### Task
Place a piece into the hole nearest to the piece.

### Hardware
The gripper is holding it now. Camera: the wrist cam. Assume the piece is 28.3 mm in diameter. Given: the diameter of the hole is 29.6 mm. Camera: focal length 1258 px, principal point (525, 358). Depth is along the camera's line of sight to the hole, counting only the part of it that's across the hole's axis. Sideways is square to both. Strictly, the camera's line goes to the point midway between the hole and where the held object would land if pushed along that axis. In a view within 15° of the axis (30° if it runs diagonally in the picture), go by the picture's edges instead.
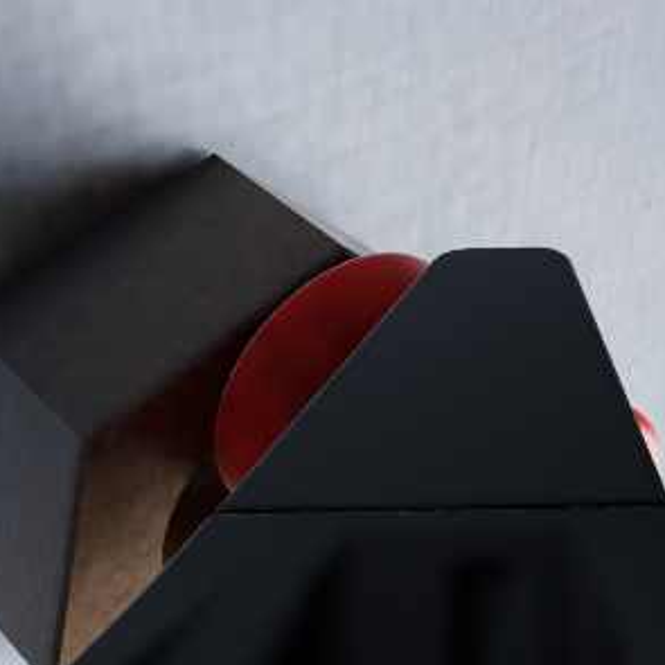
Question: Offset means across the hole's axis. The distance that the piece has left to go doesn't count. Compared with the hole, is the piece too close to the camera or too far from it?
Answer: Too close
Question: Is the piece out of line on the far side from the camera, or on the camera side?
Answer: On the camera side, 10.8 mm.
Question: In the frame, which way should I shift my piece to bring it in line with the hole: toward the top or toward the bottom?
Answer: bottom
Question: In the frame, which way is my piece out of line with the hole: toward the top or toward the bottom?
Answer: top
